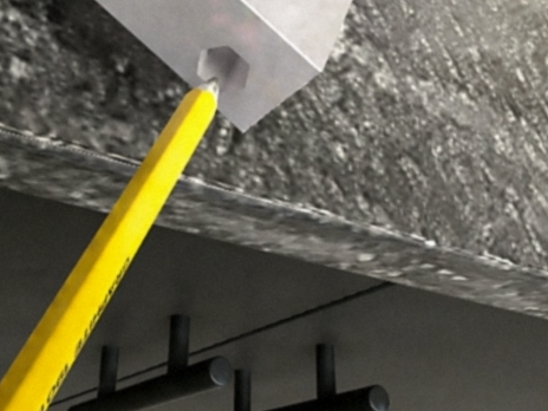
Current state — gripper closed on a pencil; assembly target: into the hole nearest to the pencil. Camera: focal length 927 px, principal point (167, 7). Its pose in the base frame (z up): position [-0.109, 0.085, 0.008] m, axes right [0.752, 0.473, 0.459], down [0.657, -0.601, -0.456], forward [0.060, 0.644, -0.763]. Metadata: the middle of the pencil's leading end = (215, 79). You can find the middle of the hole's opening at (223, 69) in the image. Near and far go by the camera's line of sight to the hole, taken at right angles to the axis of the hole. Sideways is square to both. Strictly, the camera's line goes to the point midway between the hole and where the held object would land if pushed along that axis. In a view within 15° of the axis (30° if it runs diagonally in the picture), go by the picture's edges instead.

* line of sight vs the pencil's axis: 34.3°
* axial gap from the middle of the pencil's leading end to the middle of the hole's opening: 7.0 mm
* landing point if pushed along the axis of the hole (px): (225, 63)
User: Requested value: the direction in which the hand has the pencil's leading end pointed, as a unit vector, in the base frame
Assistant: [0.03, 0.95, -0.30]
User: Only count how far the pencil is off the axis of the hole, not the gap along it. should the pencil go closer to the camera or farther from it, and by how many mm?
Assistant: farther from the camera, 2.0 mm
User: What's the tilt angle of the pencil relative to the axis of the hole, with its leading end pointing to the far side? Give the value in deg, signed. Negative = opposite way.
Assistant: +5.1
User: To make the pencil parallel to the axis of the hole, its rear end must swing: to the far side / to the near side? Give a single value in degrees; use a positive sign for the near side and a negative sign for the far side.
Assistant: -5.1
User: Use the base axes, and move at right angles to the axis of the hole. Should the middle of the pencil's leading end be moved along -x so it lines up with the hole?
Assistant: no
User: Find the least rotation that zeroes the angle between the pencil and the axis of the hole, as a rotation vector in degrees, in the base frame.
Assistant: [5, 0, 2]
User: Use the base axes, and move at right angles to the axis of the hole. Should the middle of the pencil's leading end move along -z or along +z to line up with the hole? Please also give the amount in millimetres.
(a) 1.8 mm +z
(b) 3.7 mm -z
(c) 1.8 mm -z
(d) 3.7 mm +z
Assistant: c
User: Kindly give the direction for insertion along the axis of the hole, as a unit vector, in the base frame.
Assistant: [0.00, 0.98, -0.22]
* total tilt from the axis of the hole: 5.2°
